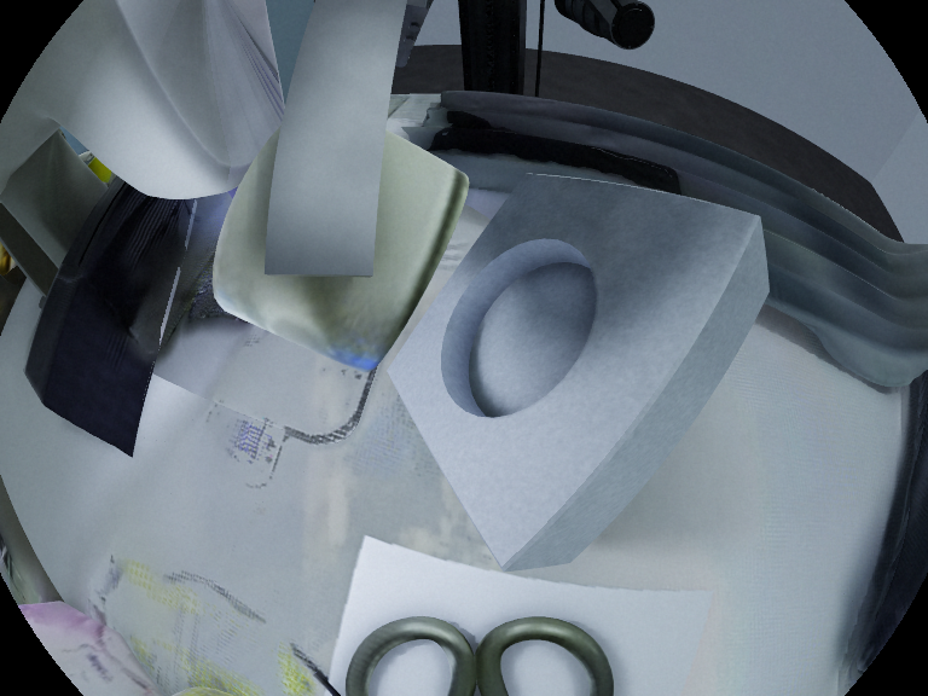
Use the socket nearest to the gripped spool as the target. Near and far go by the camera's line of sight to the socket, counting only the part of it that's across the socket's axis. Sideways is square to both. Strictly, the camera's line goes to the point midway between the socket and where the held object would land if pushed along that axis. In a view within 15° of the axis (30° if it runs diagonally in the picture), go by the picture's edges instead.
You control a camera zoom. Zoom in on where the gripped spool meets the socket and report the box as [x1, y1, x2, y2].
[250, 60, 660, 470]
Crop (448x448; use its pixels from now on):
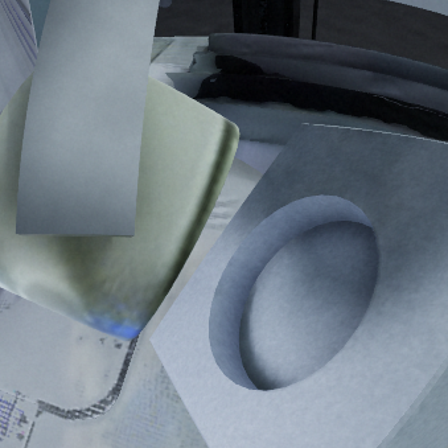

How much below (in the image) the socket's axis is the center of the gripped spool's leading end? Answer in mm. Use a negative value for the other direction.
2.9

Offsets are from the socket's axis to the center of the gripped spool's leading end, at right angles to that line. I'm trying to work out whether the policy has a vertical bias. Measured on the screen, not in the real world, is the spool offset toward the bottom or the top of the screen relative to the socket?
Bottom

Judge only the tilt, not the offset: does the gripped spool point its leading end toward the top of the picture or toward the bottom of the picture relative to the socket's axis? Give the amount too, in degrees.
up, 6°

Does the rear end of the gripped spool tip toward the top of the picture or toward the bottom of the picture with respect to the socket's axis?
down

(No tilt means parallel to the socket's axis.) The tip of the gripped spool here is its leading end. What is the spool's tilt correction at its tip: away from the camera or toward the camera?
The tip needs 14° away from the camera.

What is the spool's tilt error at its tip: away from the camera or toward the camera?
The tip is off by 14° toward the camera.
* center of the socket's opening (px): (282, 284)
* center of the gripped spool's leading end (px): (176, 230)
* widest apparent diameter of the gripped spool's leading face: 243 px
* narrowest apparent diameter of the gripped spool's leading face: 40 px
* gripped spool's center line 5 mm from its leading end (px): (151, 218)
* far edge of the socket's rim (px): (233, 252)
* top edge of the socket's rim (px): (341, 197)
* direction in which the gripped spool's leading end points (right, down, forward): [0.84, 0.39, 0.37]

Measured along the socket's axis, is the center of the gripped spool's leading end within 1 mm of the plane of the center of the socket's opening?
no
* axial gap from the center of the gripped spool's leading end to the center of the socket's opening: 26.8 mm
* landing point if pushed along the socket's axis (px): (274, 295)
